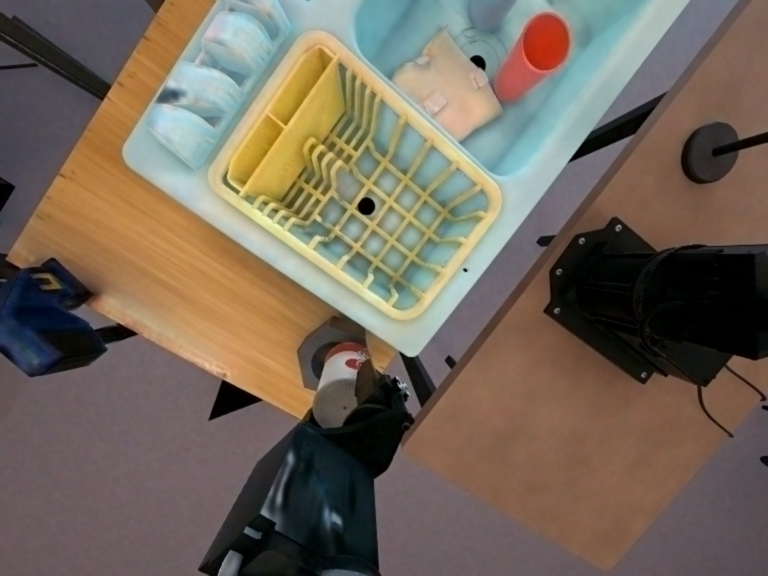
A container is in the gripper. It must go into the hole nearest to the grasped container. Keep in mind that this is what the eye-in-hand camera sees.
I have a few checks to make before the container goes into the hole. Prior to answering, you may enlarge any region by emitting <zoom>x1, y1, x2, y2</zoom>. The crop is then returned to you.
<zoom>260, 300, 410, 450</zoom>
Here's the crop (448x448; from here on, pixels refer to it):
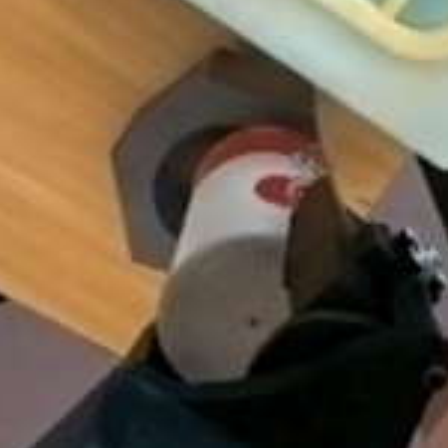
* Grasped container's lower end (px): x=265, y=191
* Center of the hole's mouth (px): x=223, y=191
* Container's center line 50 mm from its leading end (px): x=256, y=298
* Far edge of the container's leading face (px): x=254, y=254
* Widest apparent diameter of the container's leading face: 144 px
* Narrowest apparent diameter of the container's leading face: 128 px
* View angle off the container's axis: 31°
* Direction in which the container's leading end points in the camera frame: [-0.10, -0.22, 0.97]
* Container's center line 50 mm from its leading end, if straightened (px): x=256, y=284
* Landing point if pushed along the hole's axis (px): x=268, y=170
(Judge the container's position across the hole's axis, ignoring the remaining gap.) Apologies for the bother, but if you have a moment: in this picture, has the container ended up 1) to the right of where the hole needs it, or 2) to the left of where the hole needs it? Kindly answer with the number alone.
1
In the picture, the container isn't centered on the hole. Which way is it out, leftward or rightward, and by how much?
Rightward, 13.8 mm
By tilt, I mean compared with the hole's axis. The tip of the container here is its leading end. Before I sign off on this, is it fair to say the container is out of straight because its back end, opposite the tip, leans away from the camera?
Yes
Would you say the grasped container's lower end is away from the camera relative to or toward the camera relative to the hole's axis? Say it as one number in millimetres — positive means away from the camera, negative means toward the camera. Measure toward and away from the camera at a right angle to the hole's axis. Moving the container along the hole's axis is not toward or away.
-9.5
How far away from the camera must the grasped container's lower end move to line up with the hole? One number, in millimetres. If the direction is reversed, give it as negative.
9.5
